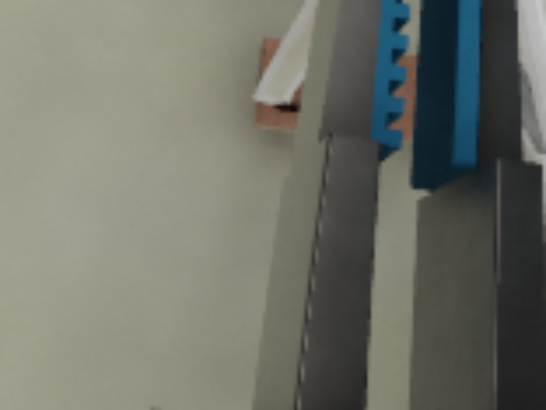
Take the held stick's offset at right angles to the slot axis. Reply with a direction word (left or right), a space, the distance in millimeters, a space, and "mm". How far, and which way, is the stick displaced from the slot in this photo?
left 7.1 mm
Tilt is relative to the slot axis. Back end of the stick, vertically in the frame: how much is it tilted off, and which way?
9°, up
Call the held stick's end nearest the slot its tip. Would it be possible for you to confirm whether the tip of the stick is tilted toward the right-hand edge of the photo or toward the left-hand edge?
It is tilted toward the left-hand edge.
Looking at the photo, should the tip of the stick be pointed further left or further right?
It should be pointed further right.
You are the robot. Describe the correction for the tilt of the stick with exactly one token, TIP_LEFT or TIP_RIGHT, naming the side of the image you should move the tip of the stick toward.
TIP_RIGHT
